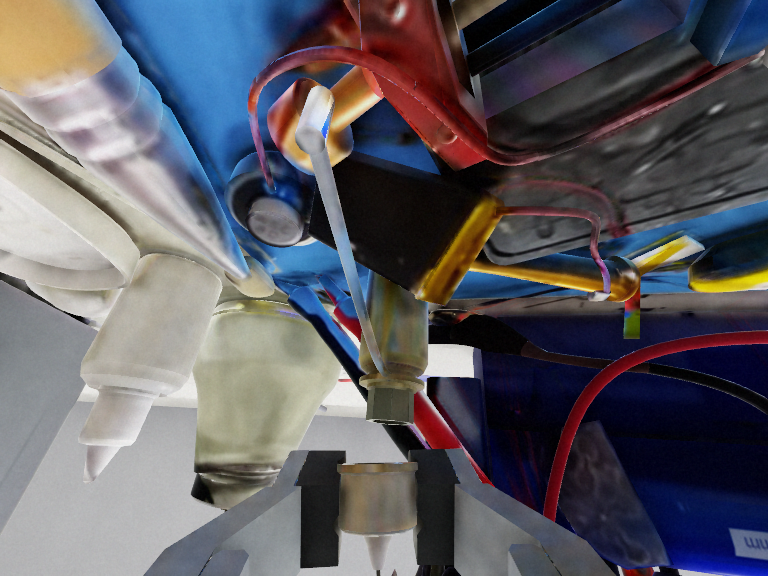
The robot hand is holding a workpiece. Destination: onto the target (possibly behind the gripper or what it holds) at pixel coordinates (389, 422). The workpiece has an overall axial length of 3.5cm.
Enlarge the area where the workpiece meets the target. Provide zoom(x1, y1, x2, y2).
zoom(260, 306, 530, 576)
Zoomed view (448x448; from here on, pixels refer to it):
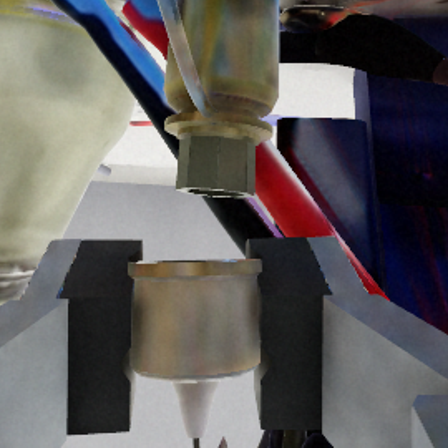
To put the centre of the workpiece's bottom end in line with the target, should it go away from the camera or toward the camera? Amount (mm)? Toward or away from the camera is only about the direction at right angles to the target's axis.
Unclear from this view: somewhere between 2.0 mm toward and 12.0 mm away. I'd look again from closer, or from another side.
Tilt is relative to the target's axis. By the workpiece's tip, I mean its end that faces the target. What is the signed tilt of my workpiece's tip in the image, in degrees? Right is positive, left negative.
-5.3°
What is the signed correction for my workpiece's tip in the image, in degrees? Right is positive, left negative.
5.3°
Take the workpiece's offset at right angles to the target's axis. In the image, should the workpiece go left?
No
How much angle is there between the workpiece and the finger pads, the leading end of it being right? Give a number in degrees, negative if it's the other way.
-0.4
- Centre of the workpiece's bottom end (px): (194, 261)
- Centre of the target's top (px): (214, 193)
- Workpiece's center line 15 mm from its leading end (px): (195, 392)
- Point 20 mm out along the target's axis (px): (206, 335)
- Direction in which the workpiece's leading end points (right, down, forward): [-0.02, -0.87, 0.50]
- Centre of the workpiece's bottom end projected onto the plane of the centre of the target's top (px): (200, 186)
